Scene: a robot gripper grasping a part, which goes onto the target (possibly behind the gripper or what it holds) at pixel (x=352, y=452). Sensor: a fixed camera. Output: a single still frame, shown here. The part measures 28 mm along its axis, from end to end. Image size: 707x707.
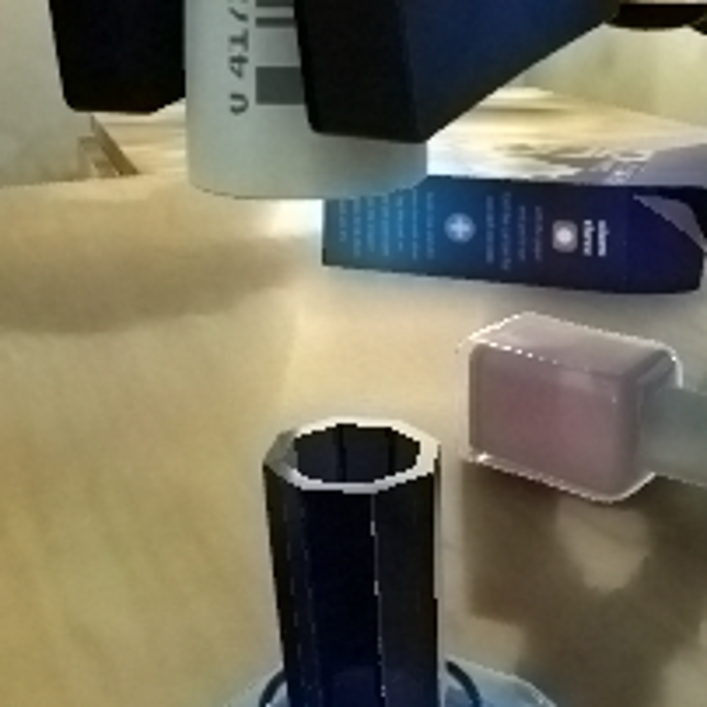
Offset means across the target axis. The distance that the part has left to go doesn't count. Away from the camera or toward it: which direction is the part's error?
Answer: Away from the camera.

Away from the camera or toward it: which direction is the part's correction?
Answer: Toward the camera.

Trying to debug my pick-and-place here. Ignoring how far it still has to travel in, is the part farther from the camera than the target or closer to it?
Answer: Farther

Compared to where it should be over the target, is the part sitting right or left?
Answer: left

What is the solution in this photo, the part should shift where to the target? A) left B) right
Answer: B
